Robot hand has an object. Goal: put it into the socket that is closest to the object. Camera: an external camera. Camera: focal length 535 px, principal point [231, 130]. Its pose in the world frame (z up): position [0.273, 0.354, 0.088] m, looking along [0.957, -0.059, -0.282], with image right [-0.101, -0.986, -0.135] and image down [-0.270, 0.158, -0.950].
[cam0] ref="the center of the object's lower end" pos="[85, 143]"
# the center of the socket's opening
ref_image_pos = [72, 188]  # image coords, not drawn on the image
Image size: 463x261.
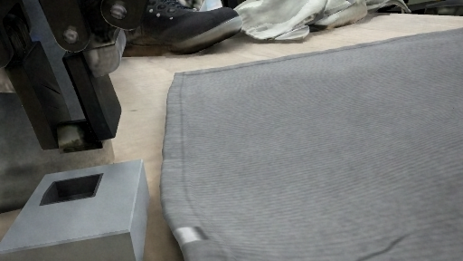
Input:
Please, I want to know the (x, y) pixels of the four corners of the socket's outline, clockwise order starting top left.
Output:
[53, 182], [100, 174], [92, 196], [40, 204]

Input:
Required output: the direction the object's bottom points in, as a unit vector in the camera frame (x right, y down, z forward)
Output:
[0.12, 0.95, 0.28]

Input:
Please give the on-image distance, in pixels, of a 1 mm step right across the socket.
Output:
2.7

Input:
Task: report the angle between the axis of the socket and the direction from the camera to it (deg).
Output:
71 degrees

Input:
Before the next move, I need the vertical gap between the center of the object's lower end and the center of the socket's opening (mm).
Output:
12.7 mm

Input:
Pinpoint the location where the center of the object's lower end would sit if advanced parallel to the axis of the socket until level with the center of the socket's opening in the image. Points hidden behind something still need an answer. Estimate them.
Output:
[92, 172]

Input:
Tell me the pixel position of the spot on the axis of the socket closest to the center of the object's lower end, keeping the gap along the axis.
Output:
[64, 157]

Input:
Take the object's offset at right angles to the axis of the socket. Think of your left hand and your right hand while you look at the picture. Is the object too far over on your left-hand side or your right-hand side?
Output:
It's too far over on the right-hand side.

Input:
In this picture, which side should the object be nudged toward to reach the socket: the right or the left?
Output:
It should be nudged toward the left.

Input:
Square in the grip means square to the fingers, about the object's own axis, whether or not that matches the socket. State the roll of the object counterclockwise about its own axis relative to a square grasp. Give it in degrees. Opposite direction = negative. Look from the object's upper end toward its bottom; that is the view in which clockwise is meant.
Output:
6

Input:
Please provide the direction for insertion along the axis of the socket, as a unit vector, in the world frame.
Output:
[0.00, 0.00, -1.00]

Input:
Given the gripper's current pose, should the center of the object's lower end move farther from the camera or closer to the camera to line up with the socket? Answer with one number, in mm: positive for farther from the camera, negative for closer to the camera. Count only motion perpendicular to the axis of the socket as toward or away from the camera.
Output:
-13.1

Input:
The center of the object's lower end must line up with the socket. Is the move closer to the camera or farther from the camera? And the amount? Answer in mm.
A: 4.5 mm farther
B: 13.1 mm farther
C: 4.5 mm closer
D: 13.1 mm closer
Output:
D

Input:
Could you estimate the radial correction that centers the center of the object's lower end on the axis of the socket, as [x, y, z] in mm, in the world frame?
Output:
[-14.8, 5.5, 0.0]

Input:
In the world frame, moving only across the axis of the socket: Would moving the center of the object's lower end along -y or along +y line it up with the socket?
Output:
+y

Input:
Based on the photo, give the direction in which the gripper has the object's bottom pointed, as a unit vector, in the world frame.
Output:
[0.00, 0.02, -1.00]

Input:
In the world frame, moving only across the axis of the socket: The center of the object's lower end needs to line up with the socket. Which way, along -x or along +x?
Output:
-x

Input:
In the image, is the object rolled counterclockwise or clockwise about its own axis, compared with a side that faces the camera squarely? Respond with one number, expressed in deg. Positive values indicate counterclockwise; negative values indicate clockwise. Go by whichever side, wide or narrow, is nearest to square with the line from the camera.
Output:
-14
